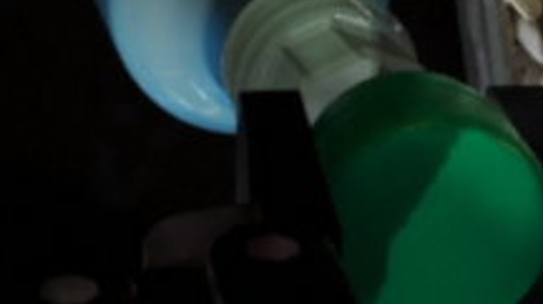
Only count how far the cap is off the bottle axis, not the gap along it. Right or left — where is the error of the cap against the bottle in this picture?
Right

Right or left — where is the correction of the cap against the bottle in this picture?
Left

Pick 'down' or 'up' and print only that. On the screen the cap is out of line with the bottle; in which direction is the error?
down

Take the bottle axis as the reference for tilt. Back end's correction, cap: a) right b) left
a

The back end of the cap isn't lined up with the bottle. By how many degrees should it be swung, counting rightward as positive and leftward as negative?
+7.5°

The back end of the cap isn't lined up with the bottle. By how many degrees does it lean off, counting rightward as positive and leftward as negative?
-7.5°

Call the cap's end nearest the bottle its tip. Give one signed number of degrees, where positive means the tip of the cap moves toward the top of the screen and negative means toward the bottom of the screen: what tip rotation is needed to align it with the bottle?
2.4

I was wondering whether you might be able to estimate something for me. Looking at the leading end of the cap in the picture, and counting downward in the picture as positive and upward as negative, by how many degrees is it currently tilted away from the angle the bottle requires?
+2.4°
